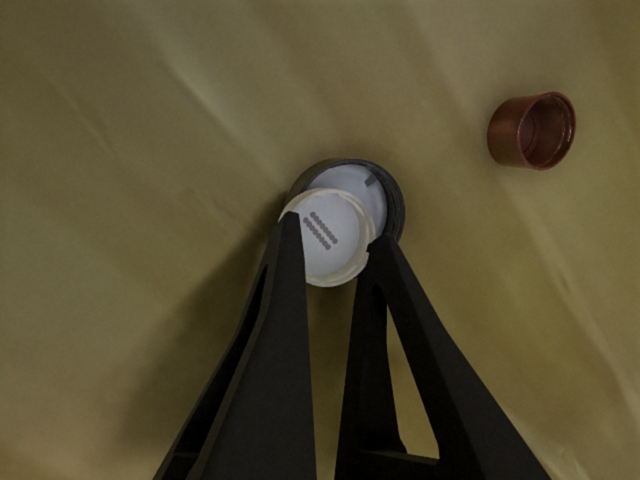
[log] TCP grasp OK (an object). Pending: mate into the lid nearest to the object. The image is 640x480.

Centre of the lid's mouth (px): (351, 221)
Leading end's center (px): (319, 233)
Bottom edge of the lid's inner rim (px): (350, 276)
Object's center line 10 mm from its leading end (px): (330, 238)
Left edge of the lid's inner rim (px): (294, 226)
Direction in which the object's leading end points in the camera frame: [-0.32, -0.18, 0.93]
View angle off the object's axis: 21 degrees
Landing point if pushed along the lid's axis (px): (316, 231)
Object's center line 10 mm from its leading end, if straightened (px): (330, 241)

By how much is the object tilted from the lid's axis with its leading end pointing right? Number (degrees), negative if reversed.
0

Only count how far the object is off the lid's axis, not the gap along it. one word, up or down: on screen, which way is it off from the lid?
down

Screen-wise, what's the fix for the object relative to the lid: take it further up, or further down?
Take it further up on the screen.

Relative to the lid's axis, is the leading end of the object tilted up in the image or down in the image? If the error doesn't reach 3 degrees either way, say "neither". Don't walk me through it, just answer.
Down

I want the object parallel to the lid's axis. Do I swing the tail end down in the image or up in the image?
Down
